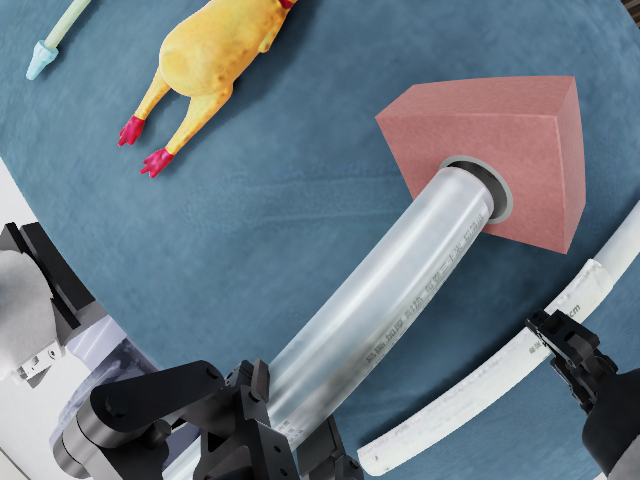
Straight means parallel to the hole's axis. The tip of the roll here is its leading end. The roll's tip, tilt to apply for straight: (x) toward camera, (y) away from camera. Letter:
y
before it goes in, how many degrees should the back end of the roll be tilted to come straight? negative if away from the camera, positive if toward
+6°
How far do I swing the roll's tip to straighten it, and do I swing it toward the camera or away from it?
6°, away from the camera
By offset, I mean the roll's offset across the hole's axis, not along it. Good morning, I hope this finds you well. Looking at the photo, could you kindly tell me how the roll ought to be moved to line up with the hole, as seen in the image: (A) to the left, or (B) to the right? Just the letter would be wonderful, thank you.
B
